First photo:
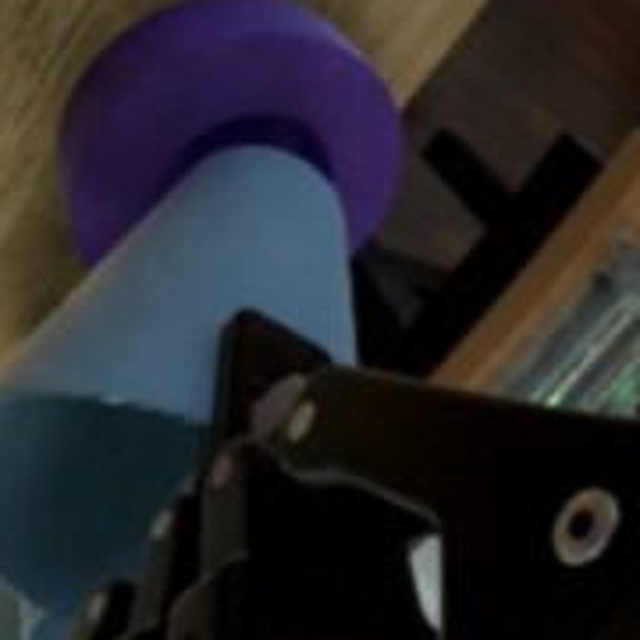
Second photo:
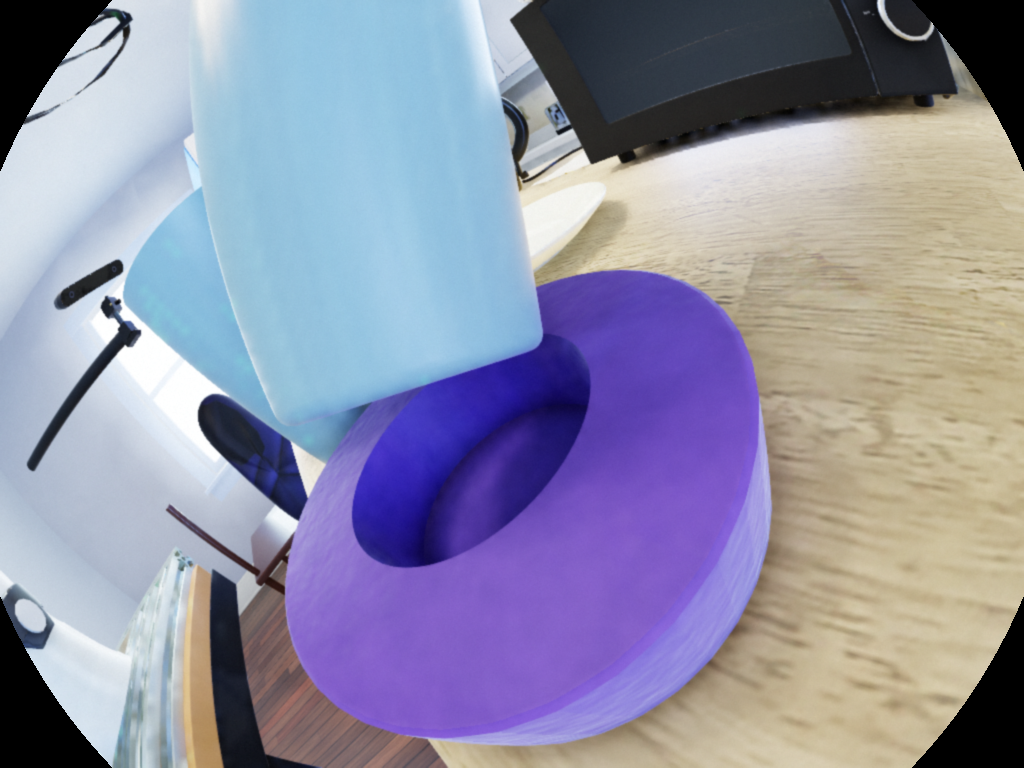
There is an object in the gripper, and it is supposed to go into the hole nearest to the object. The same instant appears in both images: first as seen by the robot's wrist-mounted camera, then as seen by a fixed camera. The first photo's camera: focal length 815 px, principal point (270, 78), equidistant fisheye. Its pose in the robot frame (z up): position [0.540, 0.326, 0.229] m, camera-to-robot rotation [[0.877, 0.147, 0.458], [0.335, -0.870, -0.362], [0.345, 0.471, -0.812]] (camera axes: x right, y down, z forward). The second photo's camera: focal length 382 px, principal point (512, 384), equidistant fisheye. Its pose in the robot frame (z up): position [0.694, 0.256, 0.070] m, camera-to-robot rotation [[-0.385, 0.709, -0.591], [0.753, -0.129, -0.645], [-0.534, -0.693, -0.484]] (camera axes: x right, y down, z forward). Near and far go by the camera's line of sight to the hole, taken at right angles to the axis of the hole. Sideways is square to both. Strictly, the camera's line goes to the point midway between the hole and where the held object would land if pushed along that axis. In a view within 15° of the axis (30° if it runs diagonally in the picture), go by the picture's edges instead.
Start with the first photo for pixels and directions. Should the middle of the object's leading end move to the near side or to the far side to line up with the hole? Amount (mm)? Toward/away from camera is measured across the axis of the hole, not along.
0 mm
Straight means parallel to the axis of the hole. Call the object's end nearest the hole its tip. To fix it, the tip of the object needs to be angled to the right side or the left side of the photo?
It needs to be angled to the left side.
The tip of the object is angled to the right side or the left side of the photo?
It is angled to the right side.
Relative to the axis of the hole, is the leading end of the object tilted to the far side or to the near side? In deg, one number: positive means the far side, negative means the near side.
+20
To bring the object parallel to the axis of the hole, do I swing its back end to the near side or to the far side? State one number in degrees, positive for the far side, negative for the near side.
+20
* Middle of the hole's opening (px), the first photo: (246, 194)
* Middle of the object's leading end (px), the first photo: (260, 218)
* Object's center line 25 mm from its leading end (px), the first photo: (244, 263)
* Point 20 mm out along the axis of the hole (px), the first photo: (267, 232)
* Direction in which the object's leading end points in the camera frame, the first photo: [0.17, -0.36, 0.91]
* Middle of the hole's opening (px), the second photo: (454, 432)
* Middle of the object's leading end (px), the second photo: (413, 386)
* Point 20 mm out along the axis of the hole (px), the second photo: (390, 363)
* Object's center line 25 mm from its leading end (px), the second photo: (378, 265)
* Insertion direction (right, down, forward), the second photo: [0.53, 0.69, 0.48]
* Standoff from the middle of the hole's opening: 14 mm
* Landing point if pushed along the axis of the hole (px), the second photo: (455, 431)
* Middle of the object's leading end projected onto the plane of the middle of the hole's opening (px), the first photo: (246, 193)
